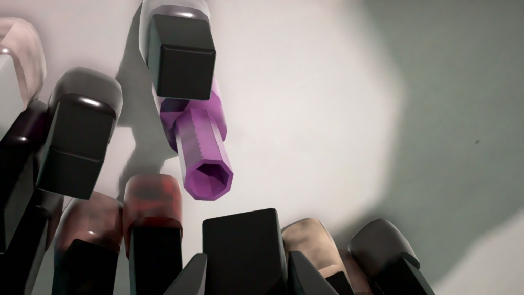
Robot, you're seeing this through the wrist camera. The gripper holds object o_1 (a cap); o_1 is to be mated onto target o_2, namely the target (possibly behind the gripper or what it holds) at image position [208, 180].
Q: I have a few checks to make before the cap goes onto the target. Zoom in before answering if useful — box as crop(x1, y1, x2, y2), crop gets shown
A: crop(110, 75, 330, 295)
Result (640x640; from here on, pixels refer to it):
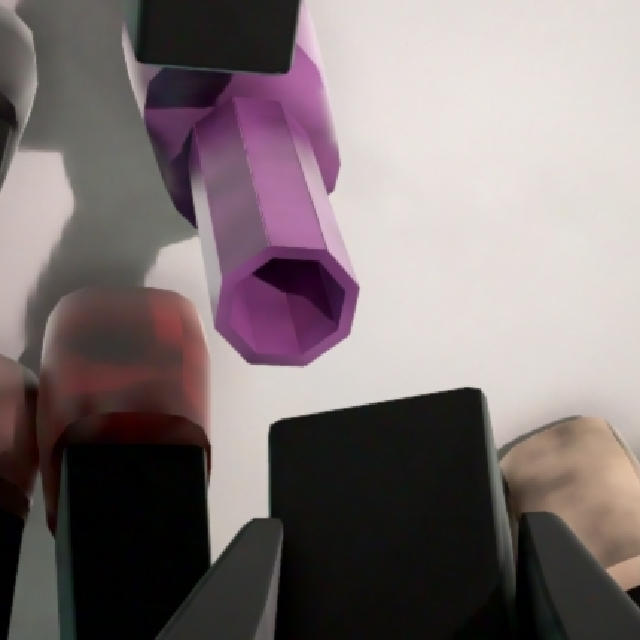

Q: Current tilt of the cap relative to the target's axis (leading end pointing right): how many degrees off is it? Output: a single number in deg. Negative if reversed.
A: 9

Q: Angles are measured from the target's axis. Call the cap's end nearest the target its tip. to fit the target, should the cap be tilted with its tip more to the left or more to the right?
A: left

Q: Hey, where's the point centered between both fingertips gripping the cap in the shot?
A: x=402, y=572

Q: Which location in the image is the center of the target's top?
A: x=286, y=307

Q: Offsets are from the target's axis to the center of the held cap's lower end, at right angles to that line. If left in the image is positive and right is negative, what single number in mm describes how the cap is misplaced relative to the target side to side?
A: -5.1 mm

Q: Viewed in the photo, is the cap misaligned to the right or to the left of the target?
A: Right

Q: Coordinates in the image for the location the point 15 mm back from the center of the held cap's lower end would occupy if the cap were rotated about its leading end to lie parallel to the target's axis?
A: x=429, y=606

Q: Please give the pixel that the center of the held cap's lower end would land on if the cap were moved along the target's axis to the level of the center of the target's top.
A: x=351, y=353

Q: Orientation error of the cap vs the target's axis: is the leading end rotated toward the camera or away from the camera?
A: Away

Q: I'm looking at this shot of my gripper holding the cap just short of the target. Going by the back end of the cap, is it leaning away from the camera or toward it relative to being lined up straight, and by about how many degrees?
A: Toward the camera, 3°

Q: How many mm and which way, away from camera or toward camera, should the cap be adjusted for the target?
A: 7.7 mm toward the camera.

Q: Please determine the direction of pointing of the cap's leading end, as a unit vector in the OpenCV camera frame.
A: [-0.07, -0.46, 0.89]

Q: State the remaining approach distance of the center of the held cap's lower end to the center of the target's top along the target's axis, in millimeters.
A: 22.3 mm

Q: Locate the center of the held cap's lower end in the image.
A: x=393, y=489
